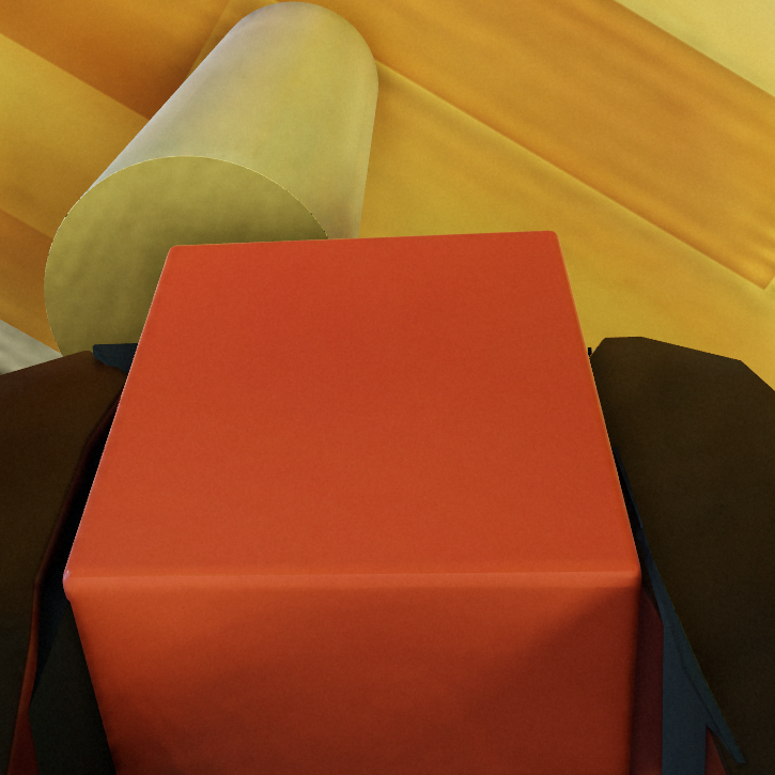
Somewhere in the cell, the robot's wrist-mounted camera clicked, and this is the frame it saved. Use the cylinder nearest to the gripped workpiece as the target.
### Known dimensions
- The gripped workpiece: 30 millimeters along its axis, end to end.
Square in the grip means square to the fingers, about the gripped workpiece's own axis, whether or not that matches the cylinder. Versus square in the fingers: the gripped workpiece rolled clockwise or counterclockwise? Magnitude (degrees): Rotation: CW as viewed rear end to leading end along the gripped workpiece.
0°

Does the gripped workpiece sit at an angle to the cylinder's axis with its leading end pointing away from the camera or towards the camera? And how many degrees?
towards, 11°

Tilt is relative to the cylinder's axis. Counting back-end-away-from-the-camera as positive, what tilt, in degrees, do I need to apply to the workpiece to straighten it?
-11 degrees

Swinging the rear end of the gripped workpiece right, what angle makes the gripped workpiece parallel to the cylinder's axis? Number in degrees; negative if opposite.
-4

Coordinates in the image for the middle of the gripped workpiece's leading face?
(373, 388)

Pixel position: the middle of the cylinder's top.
(194, 302)

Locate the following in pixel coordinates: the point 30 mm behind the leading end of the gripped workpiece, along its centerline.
(364, 754)

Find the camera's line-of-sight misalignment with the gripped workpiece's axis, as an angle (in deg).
41°

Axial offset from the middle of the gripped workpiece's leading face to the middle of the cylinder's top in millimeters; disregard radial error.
13.8 mm

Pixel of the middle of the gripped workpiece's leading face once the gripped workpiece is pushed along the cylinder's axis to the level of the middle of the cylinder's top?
(378, 313)
